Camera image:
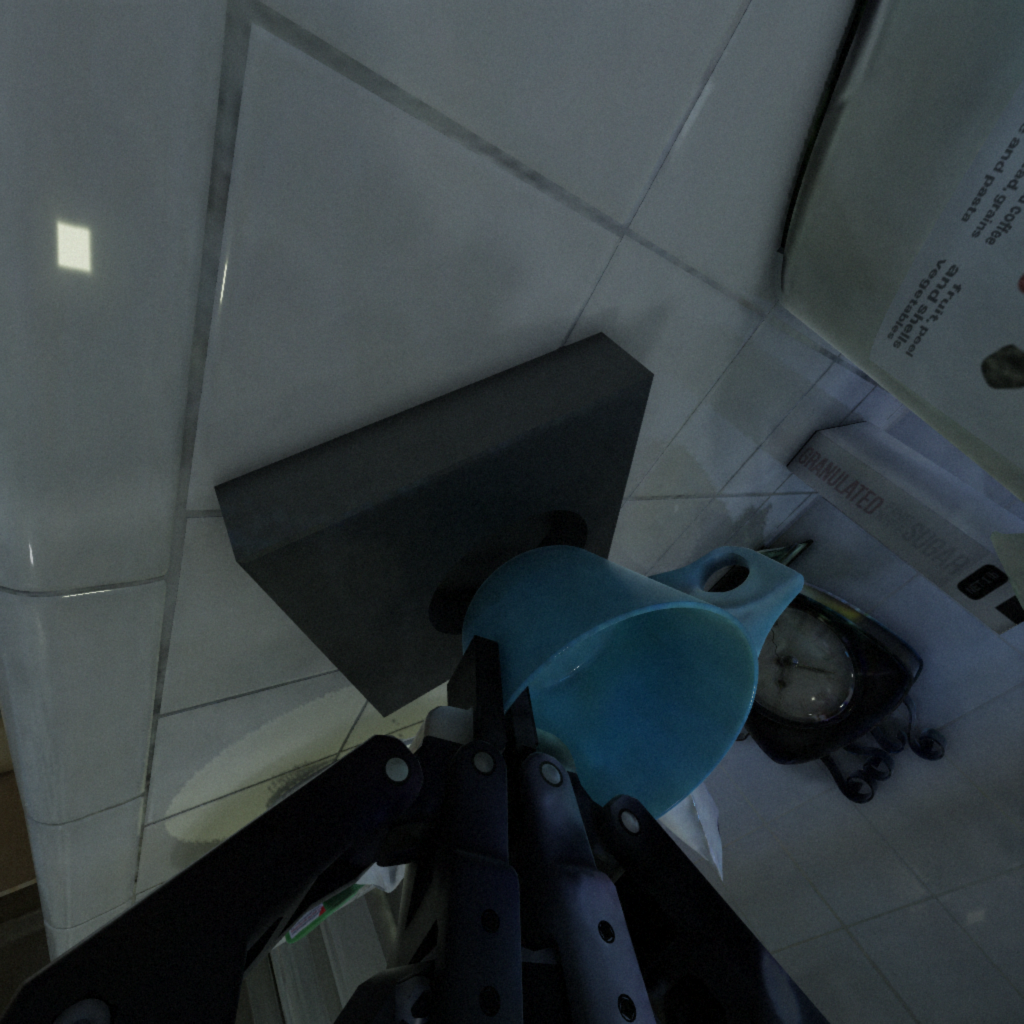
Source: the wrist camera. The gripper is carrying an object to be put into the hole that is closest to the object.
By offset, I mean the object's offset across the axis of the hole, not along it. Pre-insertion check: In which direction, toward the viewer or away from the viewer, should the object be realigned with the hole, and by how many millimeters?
Toward the viewer, 4 mm
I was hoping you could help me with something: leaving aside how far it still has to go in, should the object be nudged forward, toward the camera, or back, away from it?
forward
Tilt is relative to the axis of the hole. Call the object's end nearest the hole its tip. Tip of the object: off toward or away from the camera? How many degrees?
Away, 26°
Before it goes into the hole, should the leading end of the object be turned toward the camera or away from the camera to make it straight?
toward
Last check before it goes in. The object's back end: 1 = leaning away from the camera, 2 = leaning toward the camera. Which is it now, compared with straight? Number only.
2
